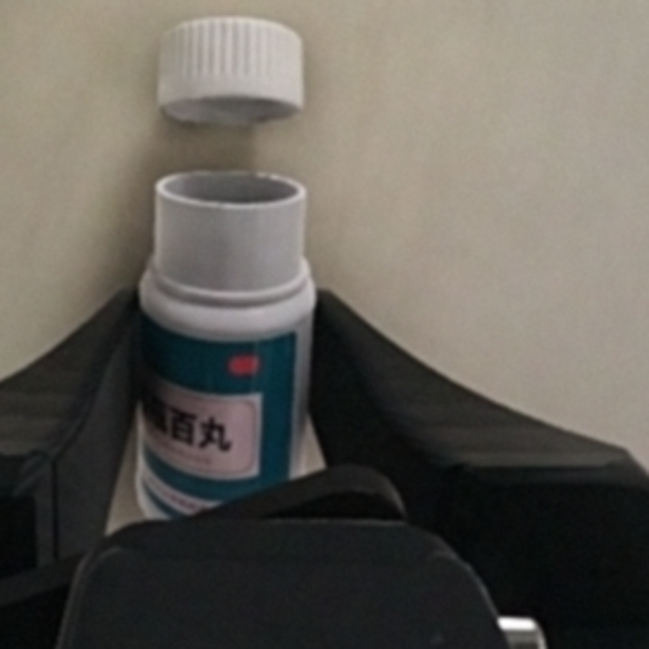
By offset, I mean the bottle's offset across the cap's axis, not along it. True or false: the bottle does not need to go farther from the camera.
False

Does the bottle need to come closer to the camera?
No.

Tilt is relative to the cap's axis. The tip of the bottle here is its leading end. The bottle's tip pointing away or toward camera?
toward
